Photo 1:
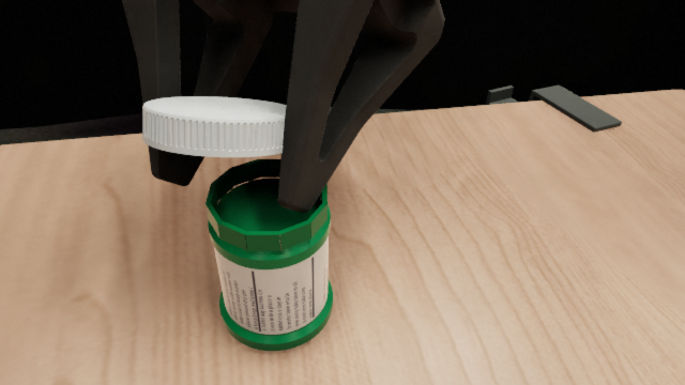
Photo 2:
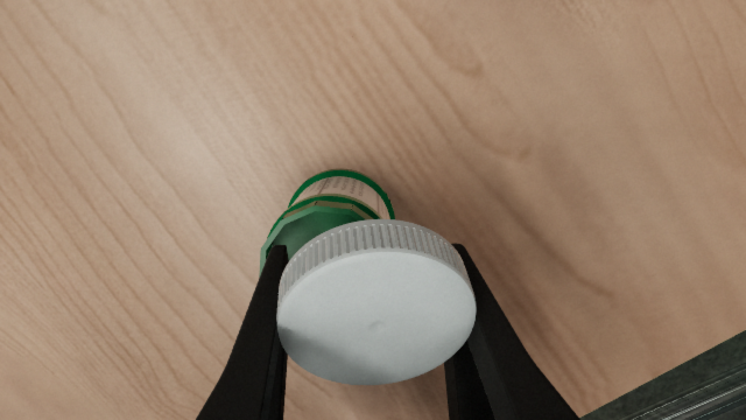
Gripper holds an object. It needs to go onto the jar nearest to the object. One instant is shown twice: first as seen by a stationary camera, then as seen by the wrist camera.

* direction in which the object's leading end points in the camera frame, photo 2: [-0.09, -0.58, 0.81]
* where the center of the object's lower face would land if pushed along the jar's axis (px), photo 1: (229, 185)
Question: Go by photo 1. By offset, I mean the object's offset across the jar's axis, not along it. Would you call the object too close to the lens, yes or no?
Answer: No
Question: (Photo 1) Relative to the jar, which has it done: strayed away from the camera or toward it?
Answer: away
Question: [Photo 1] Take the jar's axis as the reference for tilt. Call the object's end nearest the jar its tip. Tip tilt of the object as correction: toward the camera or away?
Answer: As correction, the tip should be tilted 21° away from the camera.
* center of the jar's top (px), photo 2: (326, 272)
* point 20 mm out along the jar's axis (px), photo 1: (263, 135)
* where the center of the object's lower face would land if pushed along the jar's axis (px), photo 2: (374, 267)
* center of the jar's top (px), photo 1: (268, 193)
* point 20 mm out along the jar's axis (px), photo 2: (316, 308)
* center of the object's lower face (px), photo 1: (223, 139)
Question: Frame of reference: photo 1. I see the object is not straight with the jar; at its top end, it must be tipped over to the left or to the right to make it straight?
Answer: It must be tipped to the left.
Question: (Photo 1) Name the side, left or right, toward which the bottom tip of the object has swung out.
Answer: left
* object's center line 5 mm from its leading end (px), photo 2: (376, 311)
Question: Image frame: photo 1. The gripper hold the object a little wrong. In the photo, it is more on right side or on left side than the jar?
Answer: Left side
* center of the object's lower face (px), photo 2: (374, 294)
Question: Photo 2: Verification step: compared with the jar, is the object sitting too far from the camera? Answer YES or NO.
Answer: NO
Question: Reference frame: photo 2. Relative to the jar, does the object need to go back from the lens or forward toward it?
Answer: Back from the lens, 3.1 mm.
